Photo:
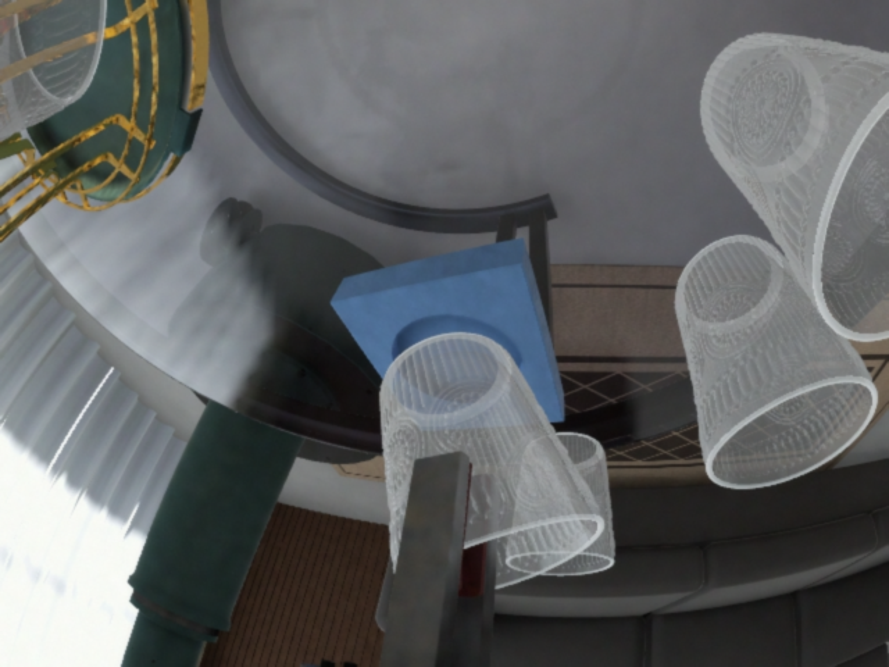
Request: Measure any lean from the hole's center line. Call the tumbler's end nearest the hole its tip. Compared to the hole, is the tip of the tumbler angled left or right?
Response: Left.
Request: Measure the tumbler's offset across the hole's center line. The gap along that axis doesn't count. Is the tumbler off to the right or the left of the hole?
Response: It's off to the left.
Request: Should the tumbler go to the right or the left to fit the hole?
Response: It should go to the right.
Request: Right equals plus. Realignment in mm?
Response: 3.3 mm
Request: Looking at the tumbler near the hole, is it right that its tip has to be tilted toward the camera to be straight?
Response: Yes
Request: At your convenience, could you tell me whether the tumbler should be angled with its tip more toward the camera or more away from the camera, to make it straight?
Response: Toward
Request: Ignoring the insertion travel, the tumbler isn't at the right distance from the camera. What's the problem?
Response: It's too close to the camera.
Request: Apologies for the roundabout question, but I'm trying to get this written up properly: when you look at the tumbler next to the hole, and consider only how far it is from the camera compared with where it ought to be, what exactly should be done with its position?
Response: Move it farther from the camera
